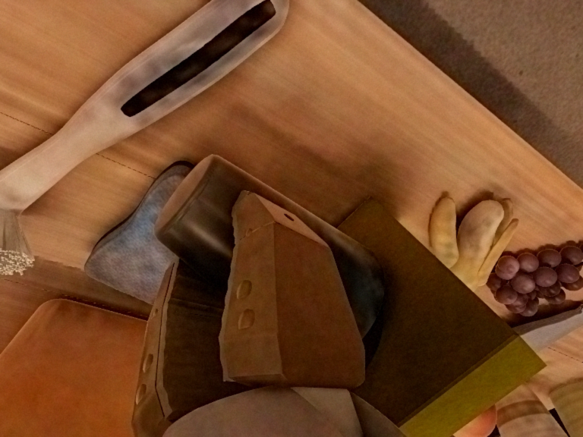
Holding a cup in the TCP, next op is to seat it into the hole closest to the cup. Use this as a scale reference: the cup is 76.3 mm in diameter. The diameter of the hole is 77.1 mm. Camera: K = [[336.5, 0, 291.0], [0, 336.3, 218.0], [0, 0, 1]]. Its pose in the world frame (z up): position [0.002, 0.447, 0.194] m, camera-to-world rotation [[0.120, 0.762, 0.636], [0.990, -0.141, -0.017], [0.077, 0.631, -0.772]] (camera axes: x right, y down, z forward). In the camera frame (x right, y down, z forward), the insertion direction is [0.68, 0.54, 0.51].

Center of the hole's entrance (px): [328, 324]
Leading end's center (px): [332, 298]
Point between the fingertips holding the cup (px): [225, 224]
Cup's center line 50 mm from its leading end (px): [271, 256]
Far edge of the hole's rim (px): [295, 301]
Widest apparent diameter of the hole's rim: 130 px
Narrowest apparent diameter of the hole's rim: 94 px
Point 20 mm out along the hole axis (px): [306, 311]
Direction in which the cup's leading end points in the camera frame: [0.71, 0.56, 0.43]

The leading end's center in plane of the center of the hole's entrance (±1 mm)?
No
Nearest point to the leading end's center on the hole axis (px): [319, 319]

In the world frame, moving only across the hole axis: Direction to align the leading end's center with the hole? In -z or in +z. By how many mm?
+z, 8.5 mm

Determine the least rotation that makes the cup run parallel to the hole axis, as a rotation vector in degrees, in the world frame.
[-2, 3, -2]

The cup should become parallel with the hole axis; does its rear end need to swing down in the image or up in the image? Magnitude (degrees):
Down, 1 deg

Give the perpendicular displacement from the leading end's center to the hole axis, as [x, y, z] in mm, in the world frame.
[6.7, -9.4, 8.5]

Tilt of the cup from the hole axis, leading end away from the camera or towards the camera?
Towards

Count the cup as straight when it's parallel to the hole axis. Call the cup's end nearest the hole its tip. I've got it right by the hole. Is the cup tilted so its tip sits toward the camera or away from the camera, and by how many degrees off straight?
Tip toward the camera, 5°
